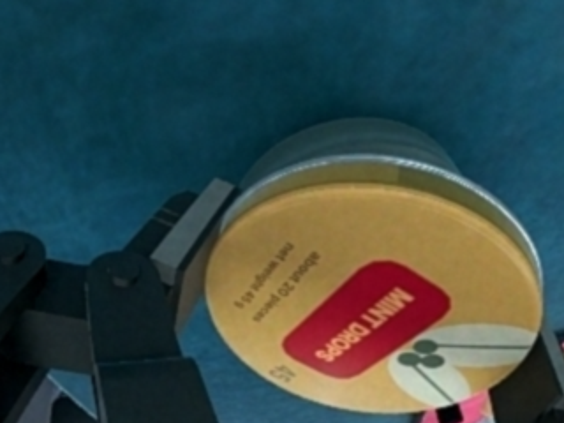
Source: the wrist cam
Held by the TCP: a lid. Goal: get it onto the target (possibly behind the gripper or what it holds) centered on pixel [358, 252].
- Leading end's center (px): (372, 303)
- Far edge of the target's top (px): (379, 318)
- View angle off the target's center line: 48°
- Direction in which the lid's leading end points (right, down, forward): [0.08, -0.62, 0.78]
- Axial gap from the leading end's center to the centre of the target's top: 0.0268 m
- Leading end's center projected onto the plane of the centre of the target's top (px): (348, 225)
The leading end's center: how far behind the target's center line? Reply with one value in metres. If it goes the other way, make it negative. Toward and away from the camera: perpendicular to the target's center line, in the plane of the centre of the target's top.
-0.0116
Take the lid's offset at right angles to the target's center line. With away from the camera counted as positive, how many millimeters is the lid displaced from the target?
-11.6 mm
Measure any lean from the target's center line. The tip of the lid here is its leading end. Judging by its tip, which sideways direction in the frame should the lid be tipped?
Left
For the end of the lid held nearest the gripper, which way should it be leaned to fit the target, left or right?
right
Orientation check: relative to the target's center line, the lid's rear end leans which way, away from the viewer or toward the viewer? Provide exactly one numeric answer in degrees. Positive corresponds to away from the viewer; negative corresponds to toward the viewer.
-10
